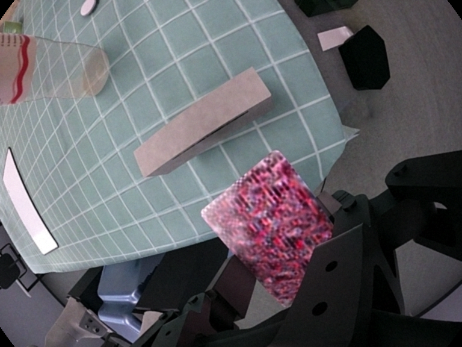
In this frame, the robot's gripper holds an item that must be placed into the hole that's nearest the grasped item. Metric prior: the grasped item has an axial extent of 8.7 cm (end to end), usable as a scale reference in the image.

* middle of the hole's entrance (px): (207, 136)
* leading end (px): (235, 182)
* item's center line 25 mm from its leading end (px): (264, 218)
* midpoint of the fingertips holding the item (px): (284, 243)
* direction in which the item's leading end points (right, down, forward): [-0.64, -0.77, 0.06]
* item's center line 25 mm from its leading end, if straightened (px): (256, 223)
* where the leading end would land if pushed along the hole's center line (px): (207, 130)
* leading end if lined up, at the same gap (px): (232, 184)
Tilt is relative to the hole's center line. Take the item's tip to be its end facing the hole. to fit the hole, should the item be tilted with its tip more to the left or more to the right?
right
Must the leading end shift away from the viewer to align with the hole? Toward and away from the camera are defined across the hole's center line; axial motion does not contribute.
yes
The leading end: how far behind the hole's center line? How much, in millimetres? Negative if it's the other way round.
-11.1
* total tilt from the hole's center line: 12 degrees
